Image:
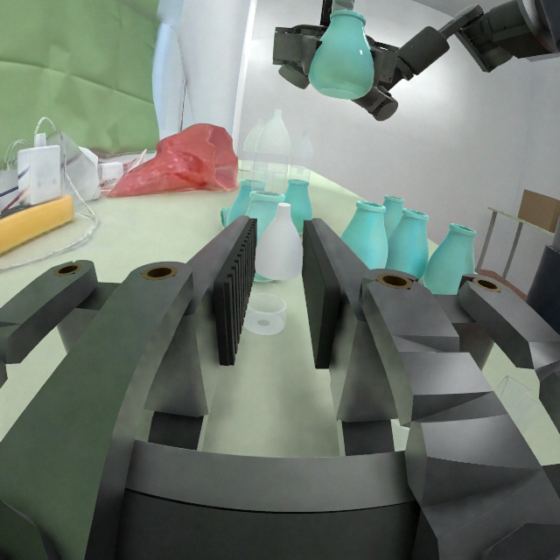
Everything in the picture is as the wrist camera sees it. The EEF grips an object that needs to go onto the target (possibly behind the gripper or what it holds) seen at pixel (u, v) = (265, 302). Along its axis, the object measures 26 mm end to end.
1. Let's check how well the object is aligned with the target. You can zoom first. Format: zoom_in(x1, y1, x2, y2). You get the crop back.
zoom_in(170, 150, 380, 360)
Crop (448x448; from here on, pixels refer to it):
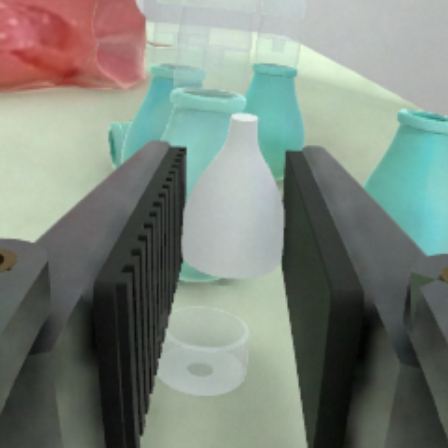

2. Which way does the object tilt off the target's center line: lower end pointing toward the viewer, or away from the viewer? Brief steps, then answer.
If it were straight, the object would be seen about 68° from end-on
It's seen about 60° from end-on
Its rear end leans 68 - 60 = 8° toward the viewer, so its lower end points away from the viewer
=> Away

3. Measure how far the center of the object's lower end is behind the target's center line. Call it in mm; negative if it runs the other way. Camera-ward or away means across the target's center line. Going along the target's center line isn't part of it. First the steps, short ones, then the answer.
Lower end at (231, 251), target at (204, 326)
Gap along the axis ≈ 20.8 mm
Pushed straight on, it lands at (219, 346)
Its miss has a component of 18.5 px toward the viewer
Scale that way ≈ 2.44 px/mm
Offset = 18.5 / 2.44 = 7.6 mm
=> -7.6
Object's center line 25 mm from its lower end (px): (244, 122)
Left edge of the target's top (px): (159, 321)
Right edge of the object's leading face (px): (283, 256)
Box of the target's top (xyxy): [159, 304, 249, 350]
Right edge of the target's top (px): (250, 331)
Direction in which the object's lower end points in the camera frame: [-0.09, 0.84, 0.53]
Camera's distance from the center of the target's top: 13.1 cm
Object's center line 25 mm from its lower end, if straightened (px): (247, 118)
